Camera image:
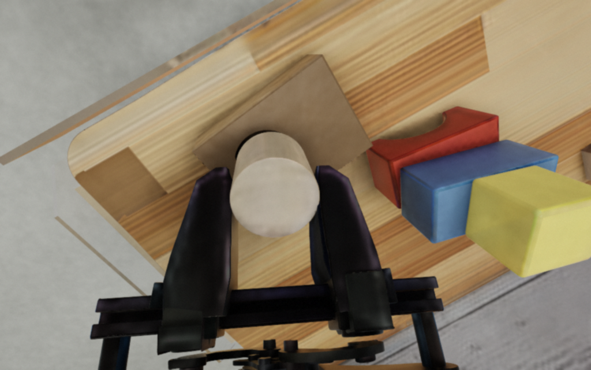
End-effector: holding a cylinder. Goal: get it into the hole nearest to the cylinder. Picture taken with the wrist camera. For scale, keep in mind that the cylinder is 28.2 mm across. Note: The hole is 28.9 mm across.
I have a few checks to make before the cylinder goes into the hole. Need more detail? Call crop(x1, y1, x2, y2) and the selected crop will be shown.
crop(210, 90, 340, 220)
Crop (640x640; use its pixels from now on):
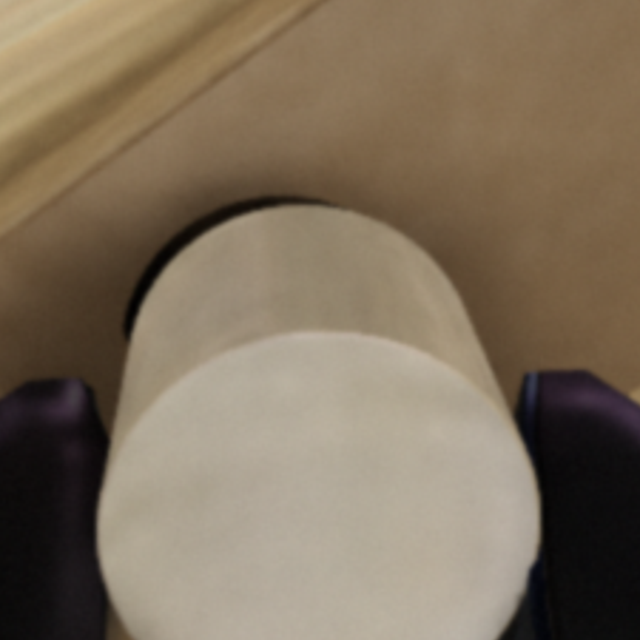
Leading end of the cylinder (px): (303, 372)
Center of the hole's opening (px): (281, 351)
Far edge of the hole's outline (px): (331, 482)
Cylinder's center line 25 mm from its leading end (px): (319, 508)
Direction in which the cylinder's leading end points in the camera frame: [-0.11, -0.42, 0.90]
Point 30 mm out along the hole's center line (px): (330, 484)
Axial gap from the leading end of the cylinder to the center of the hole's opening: 15 mm
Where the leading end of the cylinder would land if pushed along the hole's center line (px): (281, 316)
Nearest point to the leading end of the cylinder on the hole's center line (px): (302, 410)
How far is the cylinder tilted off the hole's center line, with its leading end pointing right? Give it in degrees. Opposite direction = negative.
5
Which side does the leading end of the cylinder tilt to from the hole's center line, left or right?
Right
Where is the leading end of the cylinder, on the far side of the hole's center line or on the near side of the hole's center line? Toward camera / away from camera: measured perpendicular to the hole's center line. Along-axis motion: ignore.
Near side
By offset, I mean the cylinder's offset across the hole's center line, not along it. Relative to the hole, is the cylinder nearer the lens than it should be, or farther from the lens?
Nearer
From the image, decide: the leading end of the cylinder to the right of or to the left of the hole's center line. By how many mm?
Right, 1 mm
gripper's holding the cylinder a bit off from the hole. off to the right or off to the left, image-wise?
to the right
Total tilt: 5°
